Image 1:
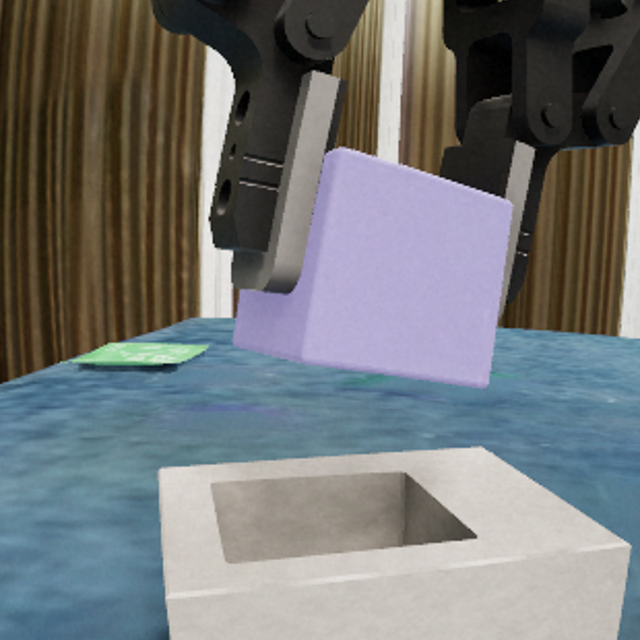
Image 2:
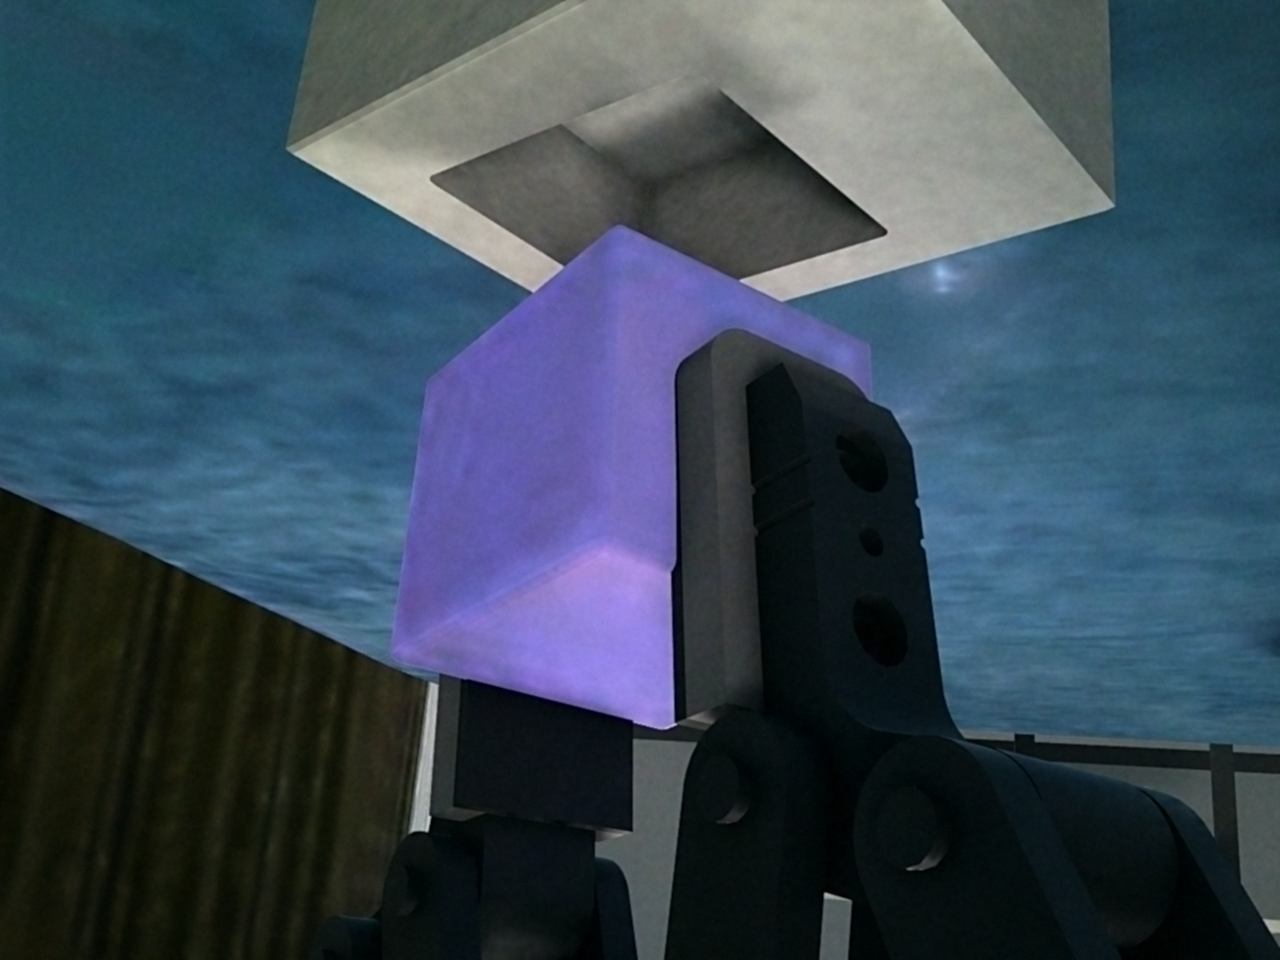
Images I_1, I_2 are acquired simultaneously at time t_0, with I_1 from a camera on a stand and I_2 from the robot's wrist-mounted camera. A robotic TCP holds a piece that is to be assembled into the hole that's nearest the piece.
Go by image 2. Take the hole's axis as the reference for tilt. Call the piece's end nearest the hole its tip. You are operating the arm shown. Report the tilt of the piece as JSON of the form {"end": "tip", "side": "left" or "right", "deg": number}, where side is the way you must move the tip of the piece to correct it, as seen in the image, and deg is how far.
{"end": "tip", "side": "right", "deg": 4}
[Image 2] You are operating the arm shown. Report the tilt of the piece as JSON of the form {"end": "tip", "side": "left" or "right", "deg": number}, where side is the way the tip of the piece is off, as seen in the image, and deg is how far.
{"end": "tip", "side": "left", "deg": 4}
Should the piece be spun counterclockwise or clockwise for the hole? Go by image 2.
Clockwise
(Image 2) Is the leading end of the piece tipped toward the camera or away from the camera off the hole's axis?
Away
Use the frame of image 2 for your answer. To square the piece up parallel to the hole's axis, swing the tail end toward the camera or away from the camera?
Away
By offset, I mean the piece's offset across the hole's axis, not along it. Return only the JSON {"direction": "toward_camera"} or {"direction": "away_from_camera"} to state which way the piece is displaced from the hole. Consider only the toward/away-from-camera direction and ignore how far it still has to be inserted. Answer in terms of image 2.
{"direction": "toward_camera"}
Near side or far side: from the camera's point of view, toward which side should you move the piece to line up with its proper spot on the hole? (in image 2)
Far side
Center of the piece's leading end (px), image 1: [352, 365]
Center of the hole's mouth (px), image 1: [329, 508]
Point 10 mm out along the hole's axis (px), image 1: [329, 457]
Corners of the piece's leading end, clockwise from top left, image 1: [227, 345], [388, 367], [489, 389], [303, 364]
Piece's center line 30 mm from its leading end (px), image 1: [379, 210]
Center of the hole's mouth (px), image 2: [657, 207]
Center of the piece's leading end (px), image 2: [641, 361]
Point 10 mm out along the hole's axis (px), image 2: [650, 277]
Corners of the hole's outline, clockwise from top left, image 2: [422, 181], [690, 60], [891, 234], [635, 311]
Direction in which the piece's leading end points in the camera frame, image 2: [0.01, -0.88, 0.48]
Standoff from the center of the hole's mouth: 26 mm
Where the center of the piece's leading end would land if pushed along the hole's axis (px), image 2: [660, 168]
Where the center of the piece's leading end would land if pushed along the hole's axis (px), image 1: [351, 494]
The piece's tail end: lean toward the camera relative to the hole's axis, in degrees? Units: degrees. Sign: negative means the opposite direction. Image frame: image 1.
-7
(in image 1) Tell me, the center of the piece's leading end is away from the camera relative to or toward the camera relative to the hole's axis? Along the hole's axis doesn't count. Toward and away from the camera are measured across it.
Away
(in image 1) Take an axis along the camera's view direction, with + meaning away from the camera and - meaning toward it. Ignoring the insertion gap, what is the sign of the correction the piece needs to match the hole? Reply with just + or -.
-
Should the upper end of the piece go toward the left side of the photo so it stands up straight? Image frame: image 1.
Yes
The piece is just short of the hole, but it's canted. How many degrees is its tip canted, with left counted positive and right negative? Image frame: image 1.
+8°
